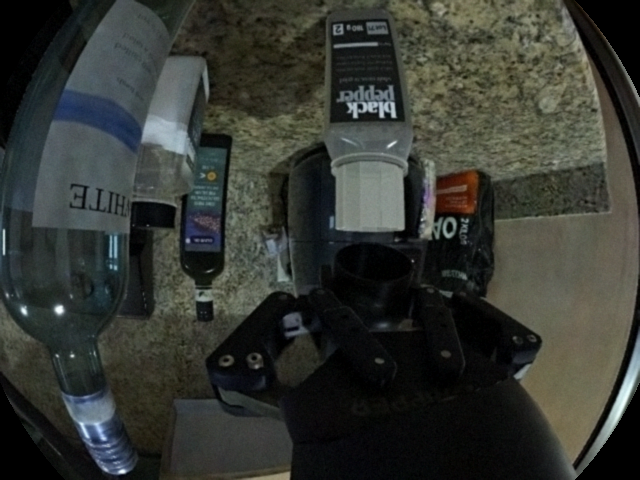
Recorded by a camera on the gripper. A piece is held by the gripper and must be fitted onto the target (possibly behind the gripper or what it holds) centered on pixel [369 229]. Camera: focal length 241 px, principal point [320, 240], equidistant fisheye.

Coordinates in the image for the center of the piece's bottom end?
[374, 259]
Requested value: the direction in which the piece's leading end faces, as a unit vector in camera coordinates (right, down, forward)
[0.03, -0.91, -0.41]
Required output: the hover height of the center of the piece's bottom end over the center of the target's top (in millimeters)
17.4 mm
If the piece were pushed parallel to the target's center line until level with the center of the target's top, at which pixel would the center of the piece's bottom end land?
[375, 228]
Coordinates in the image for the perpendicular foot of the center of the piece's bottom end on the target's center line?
[369, 258]
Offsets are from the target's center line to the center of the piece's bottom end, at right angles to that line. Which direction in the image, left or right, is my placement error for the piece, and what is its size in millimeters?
Right, 3.2 mm
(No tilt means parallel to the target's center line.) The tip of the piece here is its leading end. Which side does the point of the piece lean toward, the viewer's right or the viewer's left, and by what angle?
The viewer's right, 6.5°
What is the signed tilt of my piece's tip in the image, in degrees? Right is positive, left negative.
6.5°
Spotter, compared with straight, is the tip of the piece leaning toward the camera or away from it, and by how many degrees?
Toward the camera, 25.1°
